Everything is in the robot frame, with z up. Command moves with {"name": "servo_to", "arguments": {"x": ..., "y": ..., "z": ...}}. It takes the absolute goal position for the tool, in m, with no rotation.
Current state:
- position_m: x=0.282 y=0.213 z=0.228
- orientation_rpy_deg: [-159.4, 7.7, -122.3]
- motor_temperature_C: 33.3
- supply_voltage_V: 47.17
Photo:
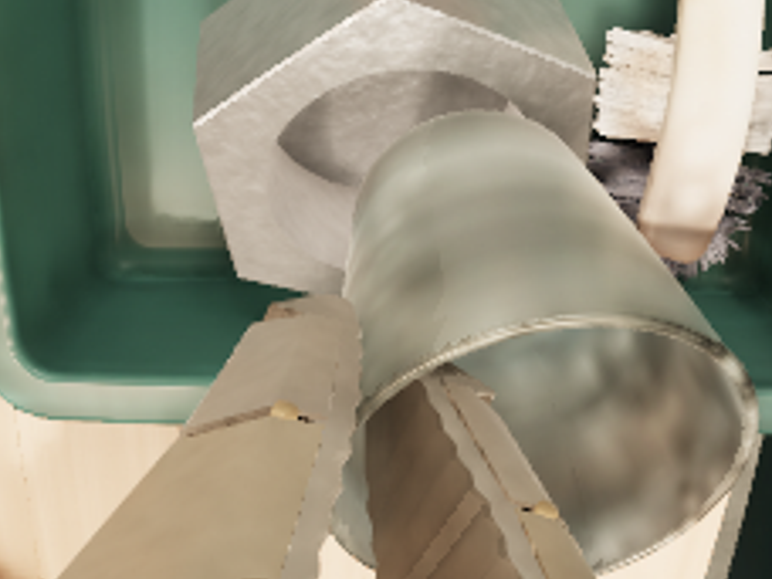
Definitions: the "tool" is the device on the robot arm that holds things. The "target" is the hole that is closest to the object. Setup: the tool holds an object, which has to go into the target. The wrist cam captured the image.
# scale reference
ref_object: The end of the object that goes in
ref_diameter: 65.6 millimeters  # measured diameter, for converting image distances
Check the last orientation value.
[-159.4, 7.7, -122.3]
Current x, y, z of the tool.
x=0.282 y=0.213 z=0.228
